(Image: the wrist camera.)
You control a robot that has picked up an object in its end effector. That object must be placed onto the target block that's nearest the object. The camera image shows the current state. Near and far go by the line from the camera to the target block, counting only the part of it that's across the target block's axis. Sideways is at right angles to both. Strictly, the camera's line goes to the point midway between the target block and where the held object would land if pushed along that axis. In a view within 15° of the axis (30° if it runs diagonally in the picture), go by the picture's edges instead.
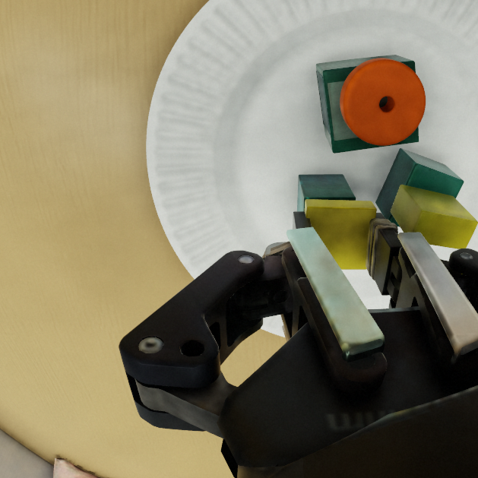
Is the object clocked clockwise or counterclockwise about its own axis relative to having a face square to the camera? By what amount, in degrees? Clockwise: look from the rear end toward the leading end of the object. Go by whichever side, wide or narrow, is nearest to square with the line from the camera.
clockwise, 24°
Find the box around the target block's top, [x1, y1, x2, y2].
[300, 197, 356, 262]
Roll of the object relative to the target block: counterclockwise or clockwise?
clockwise
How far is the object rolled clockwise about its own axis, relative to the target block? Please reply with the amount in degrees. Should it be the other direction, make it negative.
2
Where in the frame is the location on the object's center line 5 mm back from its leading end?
(337, 235)
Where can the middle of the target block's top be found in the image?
(327, 231)
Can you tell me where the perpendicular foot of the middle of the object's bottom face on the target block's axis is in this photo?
(328, 234)
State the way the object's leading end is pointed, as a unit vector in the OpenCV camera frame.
[0.04, -0.36, 0.93]
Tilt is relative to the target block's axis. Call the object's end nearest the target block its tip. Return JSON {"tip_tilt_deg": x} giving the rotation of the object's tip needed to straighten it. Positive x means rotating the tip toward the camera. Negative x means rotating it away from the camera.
{"tip_tilt_deg": 5}
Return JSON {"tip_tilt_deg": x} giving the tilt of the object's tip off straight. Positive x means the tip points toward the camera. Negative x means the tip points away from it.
{"tip_tilt_deg": -5}
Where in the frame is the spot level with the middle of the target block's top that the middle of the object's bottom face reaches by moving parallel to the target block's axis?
(334, 227)
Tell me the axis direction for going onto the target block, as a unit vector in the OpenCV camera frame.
[0.01, -0.43, 0.90]
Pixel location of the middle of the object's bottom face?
(335, 230)
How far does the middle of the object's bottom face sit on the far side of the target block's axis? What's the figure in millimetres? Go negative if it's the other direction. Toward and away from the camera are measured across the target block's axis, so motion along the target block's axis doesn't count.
-0.6
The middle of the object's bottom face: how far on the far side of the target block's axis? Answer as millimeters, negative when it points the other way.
-0.6
